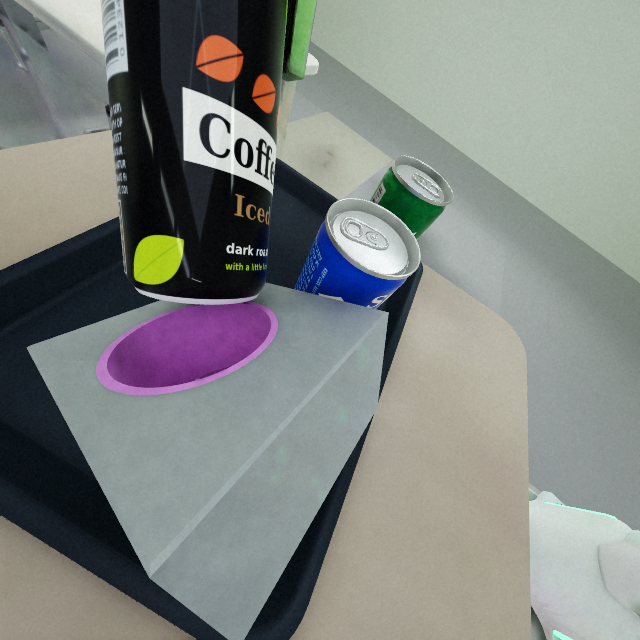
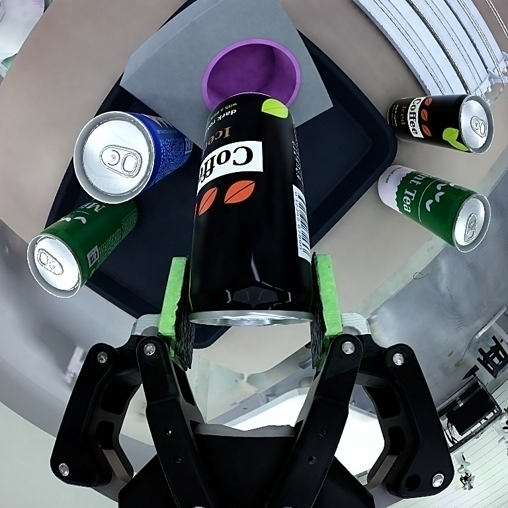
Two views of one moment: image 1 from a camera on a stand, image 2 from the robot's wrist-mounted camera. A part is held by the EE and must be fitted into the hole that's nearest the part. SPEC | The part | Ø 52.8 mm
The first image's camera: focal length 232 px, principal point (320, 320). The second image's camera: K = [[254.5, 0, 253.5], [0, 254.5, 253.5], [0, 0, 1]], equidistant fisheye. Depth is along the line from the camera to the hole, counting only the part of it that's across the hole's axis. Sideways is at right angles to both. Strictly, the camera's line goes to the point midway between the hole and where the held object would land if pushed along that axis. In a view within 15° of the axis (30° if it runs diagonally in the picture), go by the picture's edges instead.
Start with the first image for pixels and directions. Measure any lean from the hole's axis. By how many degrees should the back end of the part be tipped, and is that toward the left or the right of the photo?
16°, toward the left.

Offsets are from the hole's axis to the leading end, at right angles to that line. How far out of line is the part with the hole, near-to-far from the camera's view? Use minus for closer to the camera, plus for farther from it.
+20 mm

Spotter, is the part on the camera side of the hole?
No

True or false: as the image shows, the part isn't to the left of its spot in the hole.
True

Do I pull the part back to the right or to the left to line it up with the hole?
left

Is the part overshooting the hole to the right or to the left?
right

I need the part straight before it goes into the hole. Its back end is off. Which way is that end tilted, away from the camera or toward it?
Away from the camera.

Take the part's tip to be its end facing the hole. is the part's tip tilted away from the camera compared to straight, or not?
no

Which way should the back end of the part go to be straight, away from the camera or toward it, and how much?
Toward the camera, 6 degrees.
